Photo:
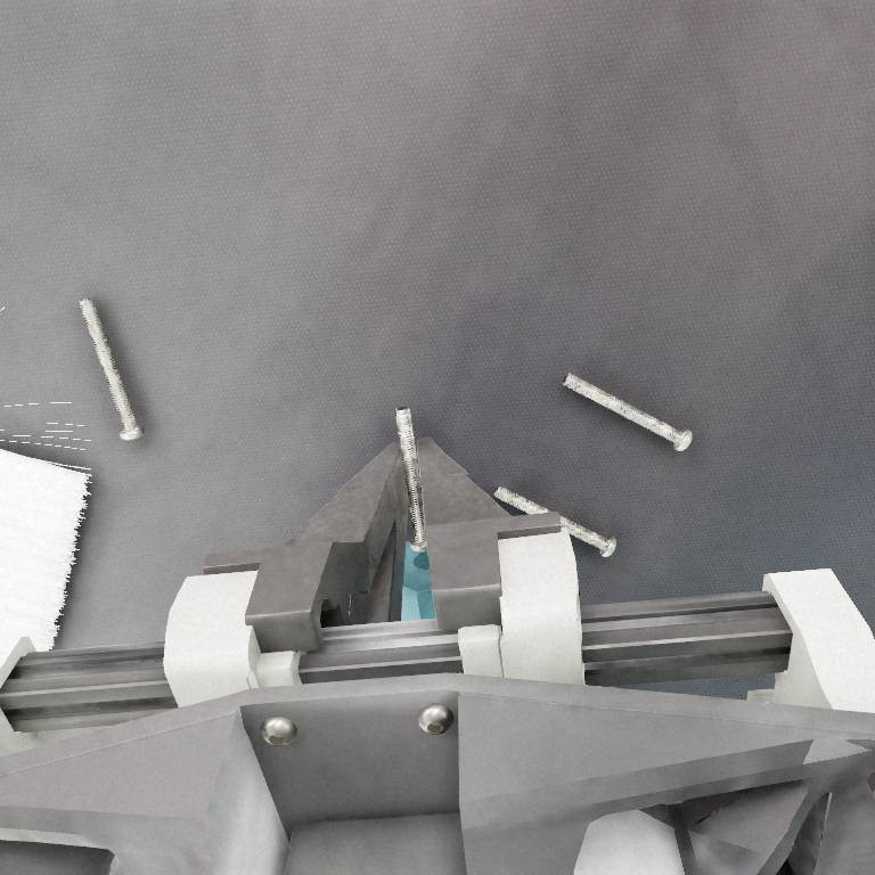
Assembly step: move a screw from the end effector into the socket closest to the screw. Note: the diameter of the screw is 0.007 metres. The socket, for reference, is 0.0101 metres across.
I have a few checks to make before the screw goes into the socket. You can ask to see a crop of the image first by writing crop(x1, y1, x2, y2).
crop(330, 430, 510, 610)
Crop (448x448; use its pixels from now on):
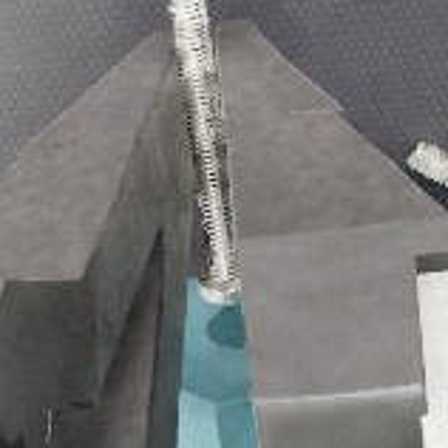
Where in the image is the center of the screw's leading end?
(230, 294)
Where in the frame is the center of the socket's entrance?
(248, 324)
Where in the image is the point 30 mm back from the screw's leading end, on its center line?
(194, 56)
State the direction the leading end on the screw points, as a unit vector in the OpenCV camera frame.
[0.12, 0.90, 0.41]
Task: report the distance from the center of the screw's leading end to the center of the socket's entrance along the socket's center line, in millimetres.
5.0 mm
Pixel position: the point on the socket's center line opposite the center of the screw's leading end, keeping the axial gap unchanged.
(243, 286)
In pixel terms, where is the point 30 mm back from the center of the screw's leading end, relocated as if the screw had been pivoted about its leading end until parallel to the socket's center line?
(192, 50)
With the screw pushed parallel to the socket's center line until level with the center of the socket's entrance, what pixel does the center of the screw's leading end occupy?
(236, 333)
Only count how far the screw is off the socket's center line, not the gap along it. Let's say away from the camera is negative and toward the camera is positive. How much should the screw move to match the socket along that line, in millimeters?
-1.5 mm
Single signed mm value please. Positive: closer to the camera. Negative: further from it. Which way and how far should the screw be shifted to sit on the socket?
-1.5
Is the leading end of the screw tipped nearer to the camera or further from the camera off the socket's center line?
Further
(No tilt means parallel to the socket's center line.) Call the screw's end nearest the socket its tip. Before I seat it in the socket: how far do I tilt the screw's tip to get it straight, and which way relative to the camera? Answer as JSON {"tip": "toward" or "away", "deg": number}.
{"tip": "toward", "deg": 3}
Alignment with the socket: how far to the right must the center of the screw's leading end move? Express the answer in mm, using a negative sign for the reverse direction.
1.5
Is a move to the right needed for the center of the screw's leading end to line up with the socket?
Yes
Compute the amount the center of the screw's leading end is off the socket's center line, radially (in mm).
2.1 mm
